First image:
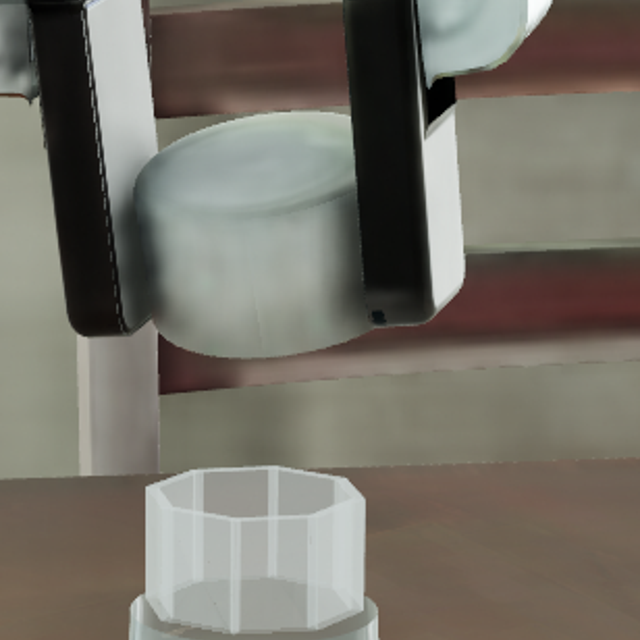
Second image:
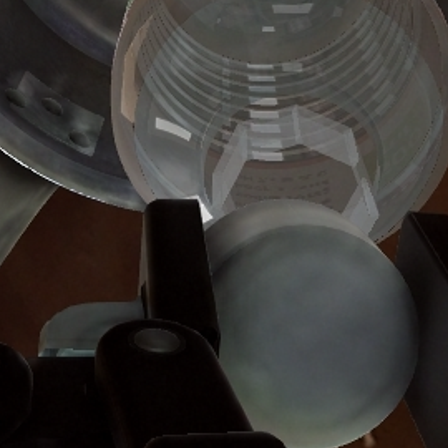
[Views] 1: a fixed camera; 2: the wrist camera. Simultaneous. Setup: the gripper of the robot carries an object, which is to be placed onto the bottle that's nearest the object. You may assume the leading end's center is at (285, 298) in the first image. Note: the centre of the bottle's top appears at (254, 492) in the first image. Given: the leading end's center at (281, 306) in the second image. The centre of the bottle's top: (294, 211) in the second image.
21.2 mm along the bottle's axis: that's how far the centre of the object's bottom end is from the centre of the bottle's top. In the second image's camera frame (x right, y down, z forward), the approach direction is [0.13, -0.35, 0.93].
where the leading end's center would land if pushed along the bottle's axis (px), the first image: (284, 484)
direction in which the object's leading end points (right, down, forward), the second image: [0.01, -0.12, 0.99]
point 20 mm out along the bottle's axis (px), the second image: (301, 273)
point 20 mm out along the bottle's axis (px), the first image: (256, 317)
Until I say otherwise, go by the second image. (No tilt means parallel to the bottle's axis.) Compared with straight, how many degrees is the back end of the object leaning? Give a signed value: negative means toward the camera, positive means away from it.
-13°
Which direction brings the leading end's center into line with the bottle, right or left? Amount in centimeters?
right, 0.31 cm
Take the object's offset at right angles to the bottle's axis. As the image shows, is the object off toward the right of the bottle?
No
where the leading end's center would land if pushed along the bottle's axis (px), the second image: (276, 237)
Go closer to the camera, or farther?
Closer.
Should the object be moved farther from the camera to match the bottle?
No
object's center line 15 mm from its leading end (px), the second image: (301, 338)
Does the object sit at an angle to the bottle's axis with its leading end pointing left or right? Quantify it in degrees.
left, 8 deg
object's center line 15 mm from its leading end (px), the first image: (265, 176)
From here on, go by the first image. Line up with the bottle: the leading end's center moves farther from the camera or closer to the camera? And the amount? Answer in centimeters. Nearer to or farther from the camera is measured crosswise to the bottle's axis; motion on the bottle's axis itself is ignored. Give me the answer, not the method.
closer, 0.40 cm
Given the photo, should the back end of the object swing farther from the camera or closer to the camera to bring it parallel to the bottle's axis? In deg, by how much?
farther, 12 deg
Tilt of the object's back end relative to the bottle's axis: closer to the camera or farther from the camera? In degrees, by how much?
closer, 12 deg
